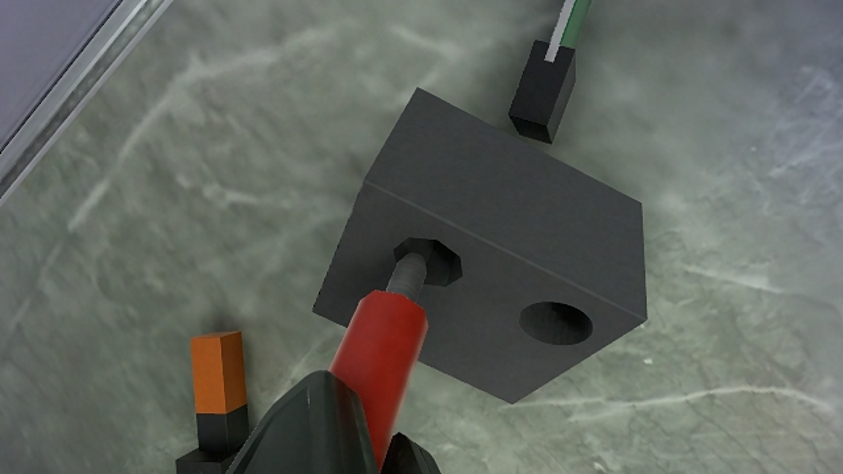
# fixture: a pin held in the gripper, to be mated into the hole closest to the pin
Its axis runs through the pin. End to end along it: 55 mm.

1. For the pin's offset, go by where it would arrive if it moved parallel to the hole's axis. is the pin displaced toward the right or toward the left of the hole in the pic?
toward the left
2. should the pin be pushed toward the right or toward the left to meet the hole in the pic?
toward the right
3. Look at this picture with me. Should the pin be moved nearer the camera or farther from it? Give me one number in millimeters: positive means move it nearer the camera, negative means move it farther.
-3 mm
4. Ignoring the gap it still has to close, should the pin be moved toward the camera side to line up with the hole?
No
